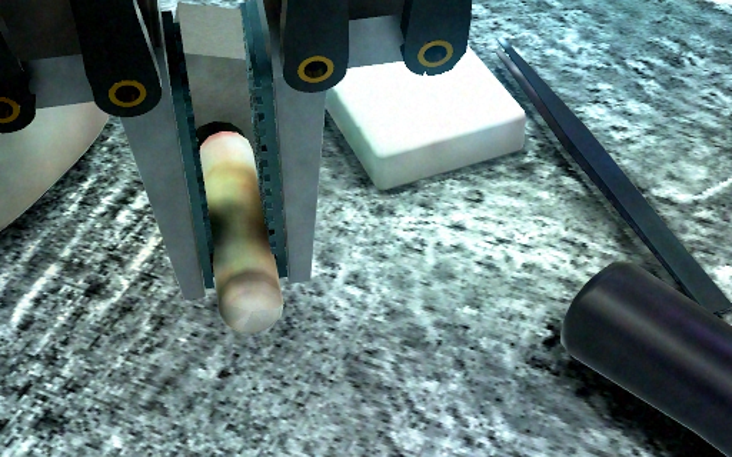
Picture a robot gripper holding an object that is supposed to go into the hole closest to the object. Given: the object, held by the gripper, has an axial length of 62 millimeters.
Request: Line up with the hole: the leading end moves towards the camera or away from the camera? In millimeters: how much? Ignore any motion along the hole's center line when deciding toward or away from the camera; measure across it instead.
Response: Away, 1 mm
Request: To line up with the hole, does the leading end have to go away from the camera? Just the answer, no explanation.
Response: Yes
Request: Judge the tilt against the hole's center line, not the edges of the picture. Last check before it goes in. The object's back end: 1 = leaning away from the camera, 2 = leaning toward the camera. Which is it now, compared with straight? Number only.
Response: 2
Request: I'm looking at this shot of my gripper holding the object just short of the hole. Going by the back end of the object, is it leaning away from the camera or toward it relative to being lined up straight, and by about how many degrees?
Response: Toward the camera, 6.8°
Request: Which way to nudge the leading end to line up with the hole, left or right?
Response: Left
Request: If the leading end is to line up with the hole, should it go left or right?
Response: Left
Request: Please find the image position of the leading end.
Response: [225, 151]
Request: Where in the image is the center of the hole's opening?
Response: [217, 145]
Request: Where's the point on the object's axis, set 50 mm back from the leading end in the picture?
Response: [246, 276]
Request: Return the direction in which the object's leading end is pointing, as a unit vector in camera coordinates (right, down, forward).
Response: [-0.18, -0.56, 0.81]
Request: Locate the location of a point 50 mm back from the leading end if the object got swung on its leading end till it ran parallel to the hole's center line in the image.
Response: [248, 298]
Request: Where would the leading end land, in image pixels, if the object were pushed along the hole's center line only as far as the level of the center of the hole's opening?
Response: [223, 141]
